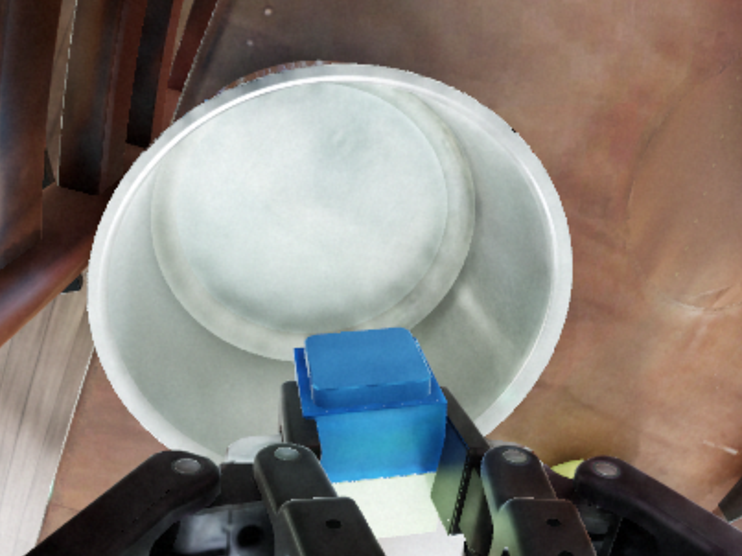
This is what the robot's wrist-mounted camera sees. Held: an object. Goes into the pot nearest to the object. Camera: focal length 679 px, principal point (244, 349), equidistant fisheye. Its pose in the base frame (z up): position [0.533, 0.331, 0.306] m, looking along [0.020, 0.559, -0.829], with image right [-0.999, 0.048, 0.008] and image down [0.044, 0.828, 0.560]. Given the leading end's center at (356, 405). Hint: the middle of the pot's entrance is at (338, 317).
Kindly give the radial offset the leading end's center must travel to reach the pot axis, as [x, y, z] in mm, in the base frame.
[0.6, -6.0, 0.0]
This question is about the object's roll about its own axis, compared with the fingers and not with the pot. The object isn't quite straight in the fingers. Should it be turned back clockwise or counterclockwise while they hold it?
It should be turned back clockwise, 8 degrees.
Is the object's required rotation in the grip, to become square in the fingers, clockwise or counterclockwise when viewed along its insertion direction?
Clockwise
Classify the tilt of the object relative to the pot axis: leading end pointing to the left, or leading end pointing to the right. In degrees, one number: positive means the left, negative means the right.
2
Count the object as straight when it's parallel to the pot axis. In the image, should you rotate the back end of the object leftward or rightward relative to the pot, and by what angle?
Leftward, 2°
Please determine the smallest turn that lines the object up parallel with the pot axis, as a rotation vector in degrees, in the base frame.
[-6, 0, 0]
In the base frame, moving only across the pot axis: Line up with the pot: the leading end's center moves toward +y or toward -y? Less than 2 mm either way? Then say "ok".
-y
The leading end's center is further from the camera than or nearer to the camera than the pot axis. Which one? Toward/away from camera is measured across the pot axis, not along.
Further
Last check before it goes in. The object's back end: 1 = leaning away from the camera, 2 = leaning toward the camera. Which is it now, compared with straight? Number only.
2
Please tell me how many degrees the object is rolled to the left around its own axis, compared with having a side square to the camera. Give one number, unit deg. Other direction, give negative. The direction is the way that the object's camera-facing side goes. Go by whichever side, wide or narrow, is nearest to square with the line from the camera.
-12
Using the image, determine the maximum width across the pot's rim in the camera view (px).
468 px
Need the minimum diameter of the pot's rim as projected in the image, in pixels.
406 px
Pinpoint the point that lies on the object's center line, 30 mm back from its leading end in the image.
(374, 474)
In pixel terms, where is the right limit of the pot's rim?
(563, 265)
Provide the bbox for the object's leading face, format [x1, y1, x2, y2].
[293, 336, 415, 466]
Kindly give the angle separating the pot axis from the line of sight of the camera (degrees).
32°
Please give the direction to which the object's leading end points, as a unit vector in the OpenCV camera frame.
[-0.01, -0.47, 0.88]
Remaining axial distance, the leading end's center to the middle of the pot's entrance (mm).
35.4 mm
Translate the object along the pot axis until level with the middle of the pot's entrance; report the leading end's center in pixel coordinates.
(340, 333)
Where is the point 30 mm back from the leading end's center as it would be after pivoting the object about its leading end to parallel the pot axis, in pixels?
(373, 484)
